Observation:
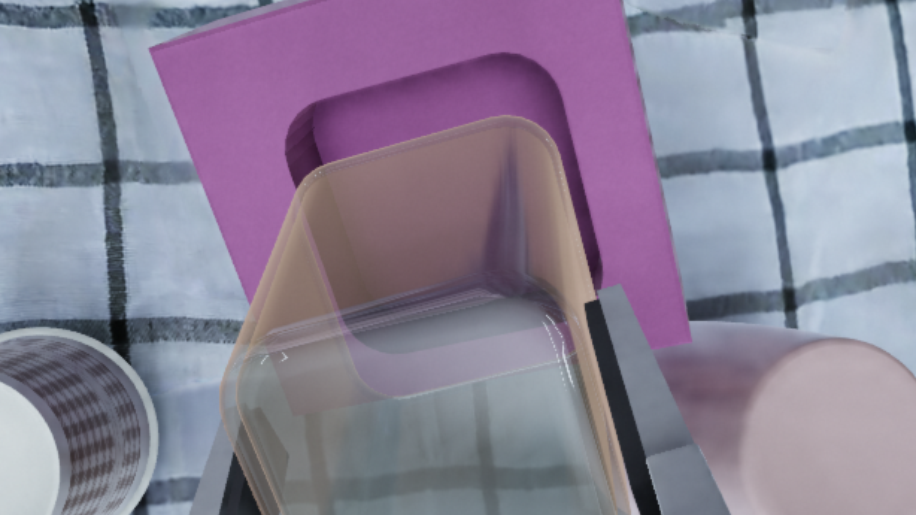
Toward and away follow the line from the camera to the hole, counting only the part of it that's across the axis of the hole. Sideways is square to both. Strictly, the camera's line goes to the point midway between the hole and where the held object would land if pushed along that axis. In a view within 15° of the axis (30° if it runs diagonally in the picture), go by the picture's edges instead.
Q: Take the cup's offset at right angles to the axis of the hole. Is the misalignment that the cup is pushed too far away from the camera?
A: Yes

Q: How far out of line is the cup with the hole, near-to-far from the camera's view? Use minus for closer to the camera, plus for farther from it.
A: +7.1 mm

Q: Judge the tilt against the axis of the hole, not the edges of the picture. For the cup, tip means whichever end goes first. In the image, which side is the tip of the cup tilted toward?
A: Left

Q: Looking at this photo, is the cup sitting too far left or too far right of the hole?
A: It's sitting too far right.

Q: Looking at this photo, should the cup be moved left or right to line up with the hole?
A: It should be moved left.

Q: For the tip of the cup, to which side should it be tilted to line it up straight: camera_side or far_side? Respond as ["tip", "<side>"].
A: ["tip", "camera_side"]
